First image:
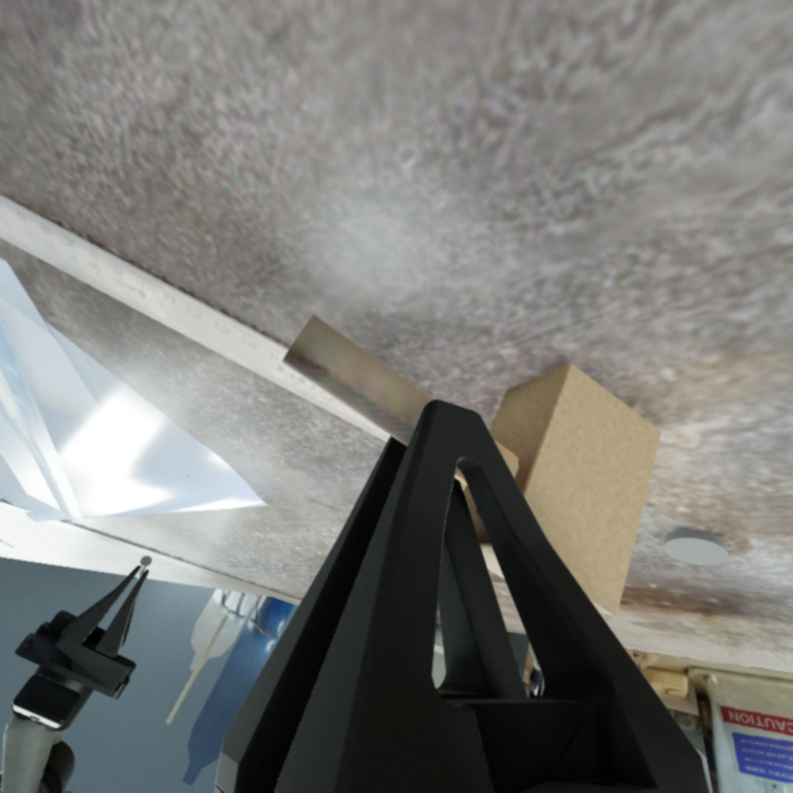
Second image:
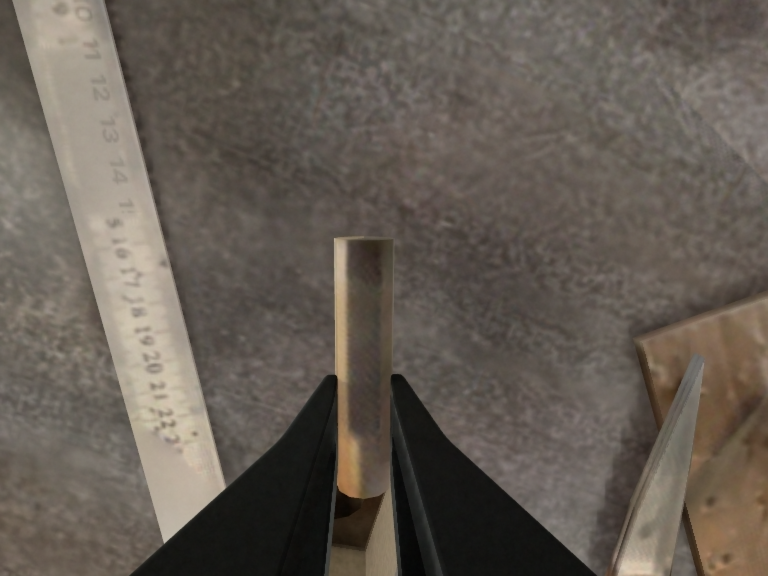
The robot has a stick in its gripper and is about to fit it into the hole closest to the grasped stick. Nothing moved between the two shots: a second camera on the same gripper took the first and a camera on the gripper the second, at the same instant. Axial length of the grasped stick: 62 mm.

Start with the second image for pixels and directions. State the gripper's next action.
Move the stick 8 mm left and 1 mm to the far side. Then push it straight in.
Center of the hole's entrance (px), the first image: (495, 492)
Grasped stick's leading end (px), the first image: (500, 476)
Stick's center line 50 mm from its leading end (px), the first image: (340, 368)
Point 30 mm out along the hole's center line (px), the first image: (407, 435)
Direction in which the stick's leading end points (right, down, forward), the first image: [0.81, 0.55, 0.21]
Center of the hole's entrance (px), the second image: (332, 498)
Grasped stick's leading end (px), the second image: (363, 482)
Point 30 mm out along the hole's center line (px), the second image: (329, 389)
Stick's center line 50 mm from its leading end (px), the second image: (363, 289)
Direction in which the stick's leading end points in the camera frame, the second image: [0.00, 0.98, 0.18]
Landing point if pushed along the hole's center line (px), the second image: (364, 499)
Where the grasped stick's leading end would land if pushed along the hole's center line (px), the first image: (514, 485)
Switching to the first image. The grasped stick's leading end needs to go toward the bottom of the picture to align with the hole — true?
Yes
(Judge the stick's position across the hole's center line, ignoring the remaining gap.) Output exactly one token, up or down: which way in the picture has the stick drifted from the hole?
up
